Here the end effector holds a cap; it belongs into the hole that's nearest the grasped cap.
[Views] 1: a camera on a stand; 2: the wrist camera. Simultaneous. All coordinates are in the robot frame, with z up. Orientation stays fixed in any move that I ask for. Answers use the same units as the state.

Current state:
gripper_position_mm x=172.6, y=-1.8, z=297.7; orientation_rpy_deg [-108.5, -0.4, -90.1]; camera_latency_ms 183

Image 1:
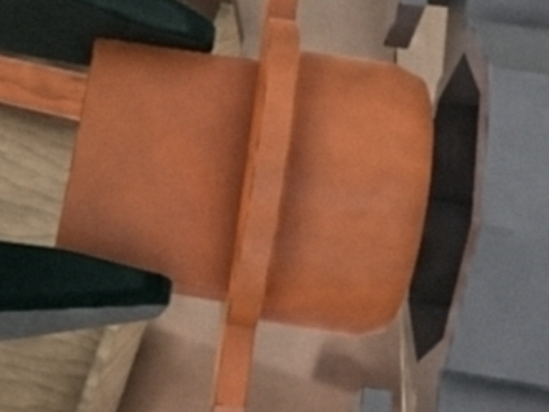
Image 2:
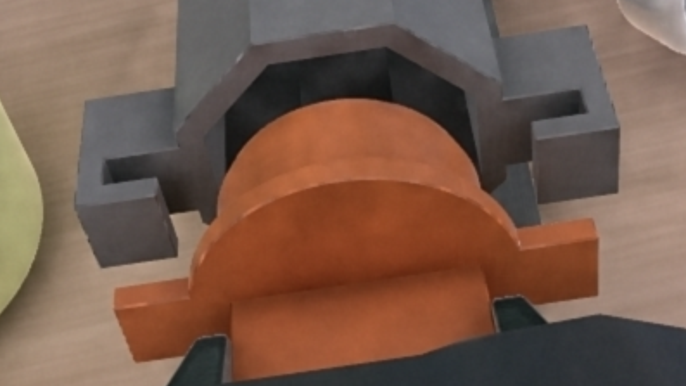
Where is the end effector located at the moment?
x=172.6, y=-1.8, z=297.7

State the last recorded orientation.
[-108.5, -0.4, -90.1]
